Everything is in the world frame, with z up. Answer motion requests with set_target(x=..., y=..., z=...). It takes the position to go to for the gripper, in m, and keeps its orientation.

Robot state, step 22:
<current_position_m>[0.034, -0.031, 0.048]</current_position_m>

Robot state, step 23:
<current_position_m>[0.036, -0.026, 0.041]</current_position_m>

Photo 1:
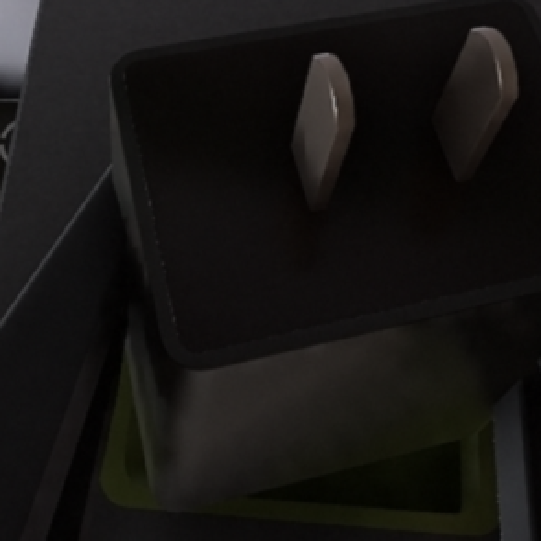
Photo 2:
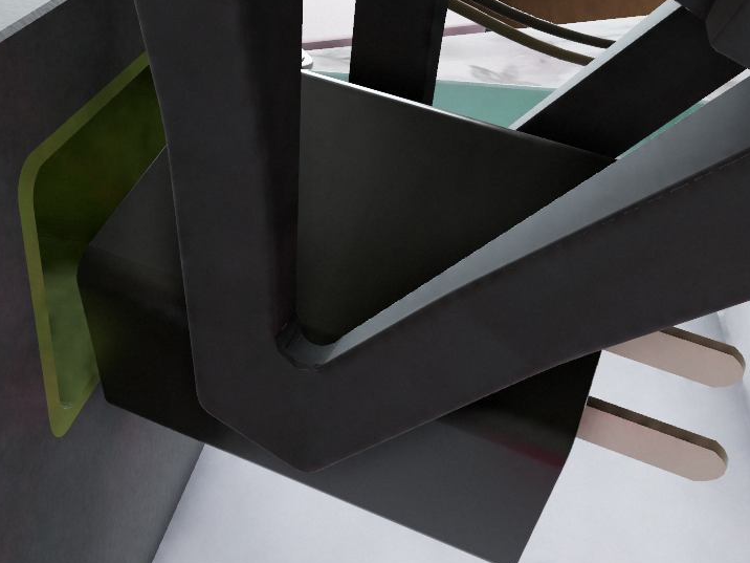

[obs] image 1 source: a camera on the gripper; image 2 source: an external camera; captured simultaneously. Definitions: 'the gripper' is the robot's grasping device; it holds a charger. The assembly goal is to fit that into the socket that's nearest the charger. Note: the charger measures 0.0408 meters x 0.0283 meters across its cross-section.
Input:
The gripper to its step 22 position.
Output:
set_target(x=0.034, y=-0.031, z=0.048)
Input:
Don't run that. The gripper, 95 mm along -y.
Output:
set_target(x=0.036, y=-0.121, z=0.041)
